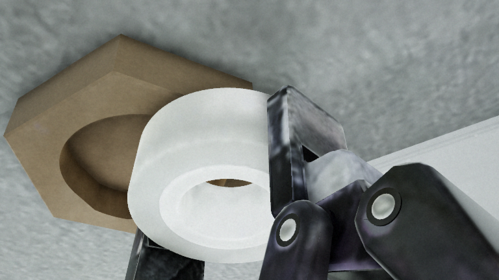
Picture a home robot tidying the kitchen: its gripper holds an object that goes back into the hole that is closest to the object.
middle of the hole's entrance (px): (144, 174)
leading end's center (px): (228, 160)
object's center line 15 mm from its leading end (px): (226, 199)
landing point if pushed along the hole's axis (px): (227, 140)
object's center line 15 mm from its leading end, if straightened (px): (230, 201)

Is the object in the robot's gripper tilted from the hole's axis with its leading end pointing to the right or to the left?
right

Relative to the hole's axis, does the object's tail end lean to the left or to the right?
left

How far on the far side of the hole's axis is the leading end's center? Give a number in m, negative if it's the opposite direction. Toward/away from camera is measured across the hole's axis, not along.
-0.0181

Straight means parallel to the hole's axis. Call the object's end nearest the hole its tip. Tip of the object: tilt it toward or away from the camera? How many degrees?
Toward, 3°

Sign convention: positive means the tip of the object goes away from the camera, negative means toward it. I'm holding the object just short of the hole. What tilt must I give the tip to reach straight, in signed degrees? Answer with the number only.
-3
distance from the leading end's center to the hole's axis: 0.0315 m
